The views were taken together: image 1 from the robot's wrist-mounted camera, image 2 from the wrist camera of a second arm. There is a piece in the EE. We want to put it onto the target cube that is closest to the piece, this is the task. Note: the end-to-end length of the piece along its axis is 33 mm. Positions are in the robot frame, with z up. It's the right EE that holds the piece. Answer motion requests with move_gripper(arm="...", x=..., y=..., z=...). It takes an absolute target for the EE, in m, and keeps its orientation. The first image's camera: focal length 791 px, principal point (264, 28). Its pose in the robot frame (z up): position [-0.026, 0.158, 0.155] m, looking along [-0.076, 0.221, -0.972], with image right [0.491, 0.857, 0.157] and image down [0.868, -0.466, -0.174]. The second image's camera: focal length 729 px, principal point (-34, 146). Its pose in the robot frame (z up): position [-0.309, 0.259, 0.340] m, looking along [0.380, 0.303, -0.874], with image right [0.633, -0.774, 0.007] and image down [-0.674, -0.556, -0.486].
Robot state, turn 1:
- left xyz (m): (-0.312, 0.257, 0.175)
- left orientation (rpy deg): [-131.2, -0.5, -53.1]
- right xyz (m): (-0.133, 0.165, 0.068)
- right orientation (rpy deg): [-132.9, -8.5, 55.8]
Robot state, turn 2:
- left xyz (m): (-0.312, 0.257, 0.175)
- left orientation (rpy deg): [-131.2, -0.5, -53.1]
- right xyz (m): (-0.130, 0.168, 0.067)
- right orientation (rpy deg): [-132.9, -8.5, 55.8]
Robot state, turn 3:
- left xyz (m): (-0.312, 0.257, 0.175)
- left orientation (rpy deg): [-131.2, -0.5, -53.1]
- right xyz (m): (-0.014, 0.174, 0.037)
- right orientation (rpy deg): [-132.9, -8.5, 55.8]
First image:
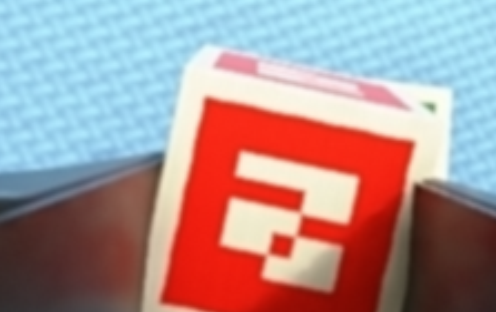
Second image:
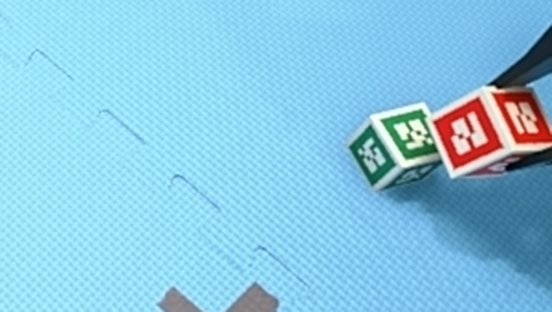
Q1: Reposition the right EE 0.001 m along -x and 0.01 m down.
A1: move_gripper(arm="right", x=-0.015, y=0.174, z=0.027)
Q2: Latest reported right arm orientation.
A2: [-132.9, -8.5, 55.8]
